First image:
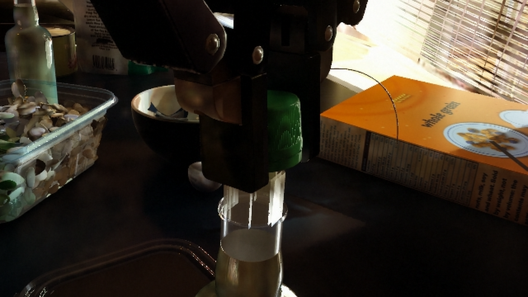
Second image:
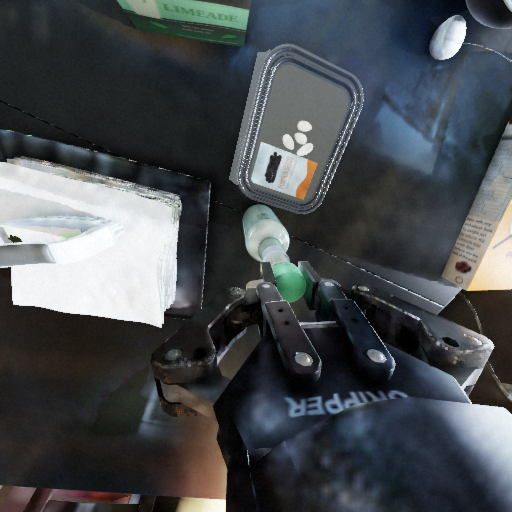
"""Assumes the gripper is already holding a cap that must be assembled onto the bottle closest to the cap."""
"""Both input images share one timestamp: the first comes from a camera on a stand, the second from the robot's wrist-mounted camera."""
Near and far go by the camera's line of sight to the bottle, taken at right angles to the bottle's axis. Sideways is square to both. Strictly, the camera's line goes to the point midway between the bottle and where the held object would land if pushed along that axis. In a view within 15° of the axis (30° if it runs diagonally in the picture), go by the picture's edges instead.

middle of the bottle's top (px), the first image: (254, 169)
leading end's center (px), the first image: (265, 158)
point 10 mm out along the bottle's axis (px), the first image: (256, 142)
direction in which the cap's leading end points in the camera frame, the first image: [0.07, 0.93, 0.35]
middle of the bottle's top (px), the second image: (279, 271)
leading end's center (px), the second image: (283, 276)
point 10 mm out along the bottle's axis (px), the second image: (282, 278)
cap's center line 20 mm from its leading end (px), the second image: (289, 287)
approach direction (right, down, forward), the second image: [-0.10, -0.42, 0.90]
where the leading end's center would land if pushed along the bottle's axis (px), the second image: (282, 273)
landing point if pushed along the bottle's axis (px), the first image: (264, 168)
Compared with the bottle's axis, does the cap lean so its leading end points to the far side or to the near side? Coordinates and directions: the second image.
far side
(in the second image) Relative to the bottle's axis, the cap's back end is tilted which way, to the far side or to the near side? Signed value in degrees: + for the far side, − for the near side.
-7.4
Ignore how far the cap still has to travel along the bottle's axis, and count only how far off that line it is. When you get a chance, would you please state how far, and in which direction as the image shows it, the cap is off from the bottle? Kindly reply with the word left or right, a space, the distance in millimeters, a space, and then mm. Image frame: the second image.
right 1.8 mm
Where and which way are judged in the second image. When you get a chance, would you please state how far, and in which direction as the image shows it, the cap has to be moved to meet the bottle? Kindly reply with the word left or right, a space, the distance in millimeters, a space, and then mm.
left 1.8 mm
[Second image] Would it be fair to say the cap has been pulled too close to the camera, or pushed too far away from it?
pushed
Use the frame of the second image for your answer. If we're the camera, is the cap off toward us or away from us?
away from us
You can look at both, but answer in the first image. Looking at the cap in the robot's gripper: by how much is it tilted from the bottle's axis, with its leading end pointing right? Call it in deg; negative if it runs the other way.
7.0
